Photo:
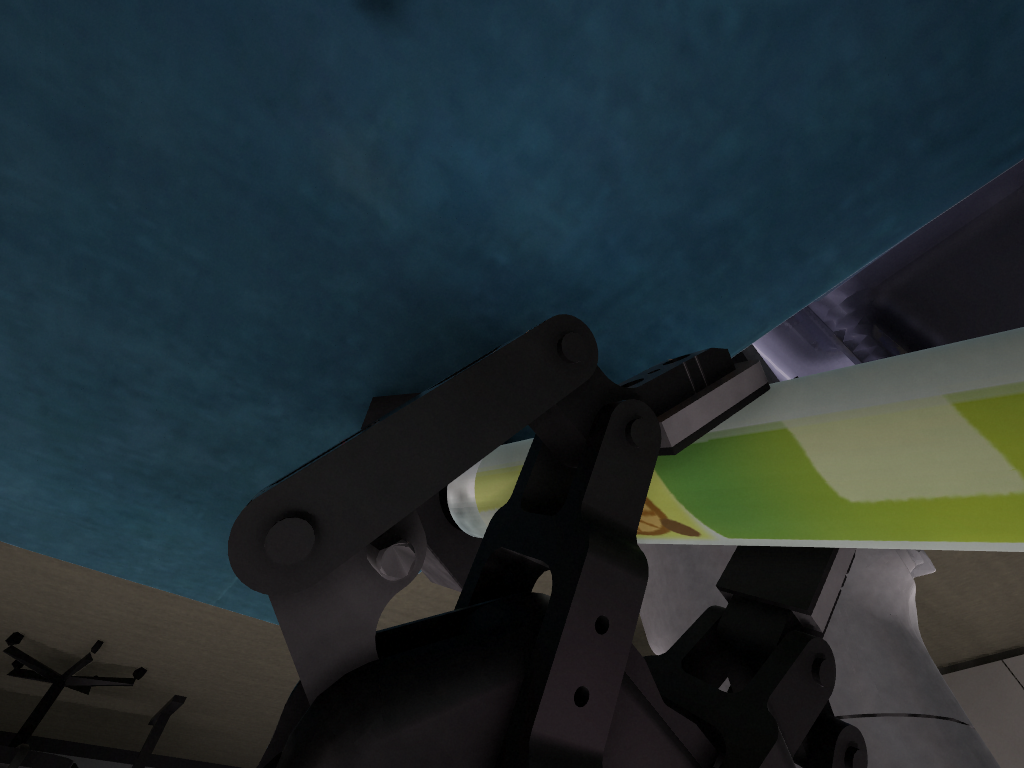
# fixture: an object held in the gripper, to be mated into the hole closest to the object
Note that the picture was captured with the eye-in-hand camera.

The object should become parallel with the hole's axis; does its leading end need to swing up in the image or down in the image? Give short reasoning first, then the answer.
Leading end at (479, 493)
50 mm back along its center line: (564, 485)
If it were straight, that would be at (558, 493)
The difference has a component of 8.6 px up in the image
At about 2.97 px/mm, that's 8.6 / 2.97 = 2.9 mm
Its back end leans asin(2.9 / 50) = 3° that way, so its leading end points down in the image
So: Up
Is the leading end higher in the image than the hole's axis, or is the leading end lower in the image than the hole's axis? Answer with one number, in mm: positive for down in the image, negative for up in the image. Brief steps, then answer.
Leading end at (479, 493), hole at (473, 491)
Gap along the axis ≈ 17.8 mm
Pushed straight in, it lands at (459, 494)
Its miss has a component of 1.9 px down in the image
Scale that way ≈ 2.21 px/mm
Offset = 1.9 / 2.21 = 0.9 mm
So: 0.9
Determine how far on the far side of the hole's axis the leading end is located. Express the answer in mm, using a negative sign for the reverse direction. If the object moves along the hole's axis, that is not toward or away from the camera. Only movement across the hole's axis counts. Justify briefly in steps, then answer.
Leading end at (479, 493), hole at (473, 491)
Gap along the axis ≈ 17.8 mm
Pushed straight in, it lands at (459, 494)
Its miss has a component of 14.4 px towards the camera
Scale that way ≈ 1.85 px/mm
Offset = 14.4 / 1.85 = 7.8 mm
So: -7.8
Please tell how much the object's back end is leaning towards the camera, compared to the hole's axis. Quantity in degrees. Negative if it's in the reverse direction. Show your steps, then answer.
If it were straight, the object would be seen about 33° from end-on
It's seen about 36° from end-on
Its back end leans 36 - 33 = 3° away from the camera, so its leading end points towards the camera
So: -3
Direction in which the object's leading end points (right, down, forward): [-0.64, 0.24, 0.73]
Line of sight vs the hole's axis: 32°
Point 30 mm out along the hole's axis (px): (511, 491)
